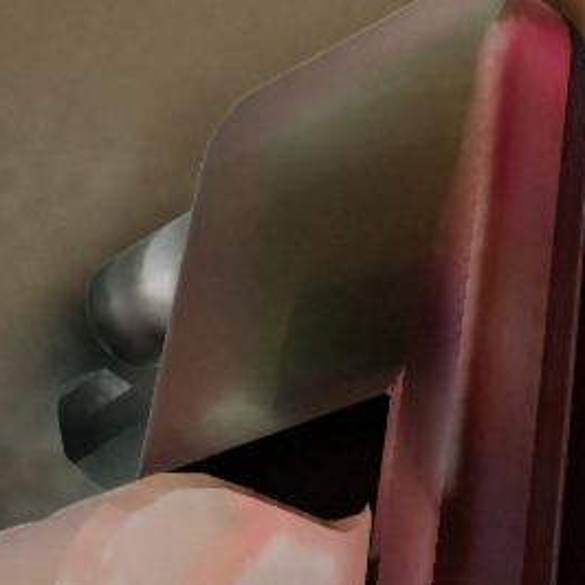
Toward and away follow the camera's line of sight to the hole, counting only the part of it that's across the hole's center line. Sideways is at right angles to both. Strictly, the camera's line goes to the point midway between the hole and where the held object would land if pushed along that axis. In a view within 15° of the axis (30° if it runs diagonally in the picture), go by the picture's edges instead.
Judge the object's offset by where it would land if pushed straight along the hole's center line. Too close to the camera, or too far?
Too far.
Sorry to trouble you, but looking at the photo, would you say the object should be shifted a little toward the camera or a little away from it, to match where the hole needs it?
toward
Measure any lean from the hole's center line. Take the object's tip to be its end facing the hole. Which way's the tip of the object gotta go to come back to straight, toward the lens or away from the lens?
Toward
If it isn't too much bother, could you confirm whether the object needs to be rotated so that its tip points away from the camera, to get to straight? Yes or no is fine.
No
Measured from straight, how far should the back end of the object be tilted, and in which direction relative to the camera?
4.4°, away from the camera
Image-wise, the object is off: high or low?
High
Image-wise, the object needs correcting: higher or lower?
Lower
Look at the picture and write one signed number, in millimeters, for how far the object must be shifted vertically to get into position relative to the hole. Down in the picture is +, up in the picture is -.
+5 mm
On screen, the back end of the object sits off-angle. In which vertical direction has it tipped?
Down
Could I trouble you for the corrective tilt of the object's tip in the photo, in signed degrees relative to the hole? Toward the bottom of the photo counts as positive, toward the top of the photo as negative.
+3.9°
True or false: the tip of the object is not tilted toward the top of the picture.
False
